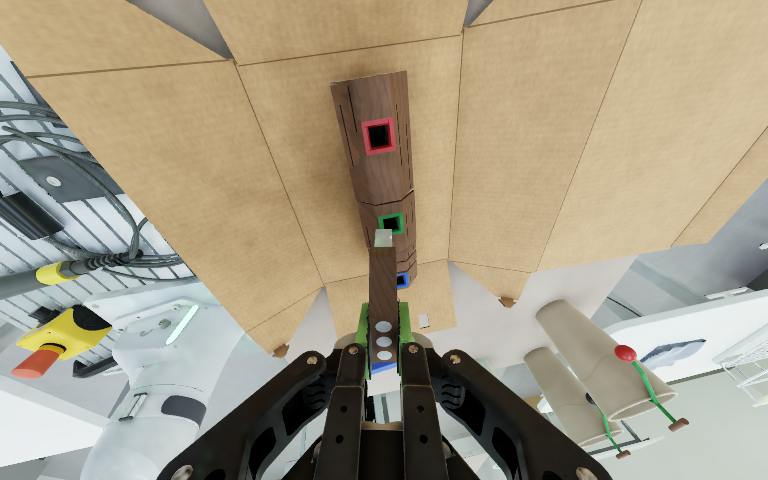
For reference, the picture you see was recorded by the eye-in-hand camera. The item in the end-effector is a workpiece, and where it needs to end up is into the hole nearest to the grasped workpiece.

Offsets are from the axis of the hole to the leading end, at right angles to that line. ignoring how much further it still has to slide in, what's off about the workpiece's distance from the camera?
it's too close

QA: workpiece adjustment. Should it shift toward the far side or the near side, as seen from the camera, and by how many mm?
Far side, 4.8 mm

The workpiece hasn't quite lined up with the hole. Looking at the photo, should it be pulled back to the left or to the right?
It should be pulled back to the right.

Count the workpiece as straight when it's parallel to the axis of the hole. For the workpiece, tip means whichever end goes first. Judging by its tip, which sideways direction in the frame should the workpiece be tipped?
Left

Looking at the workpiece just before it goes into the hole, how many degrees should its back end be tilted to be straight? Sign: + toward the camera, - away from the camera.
-9°

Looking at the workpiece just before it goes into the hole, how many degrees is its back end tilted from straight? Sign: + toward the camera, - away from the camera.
+9°
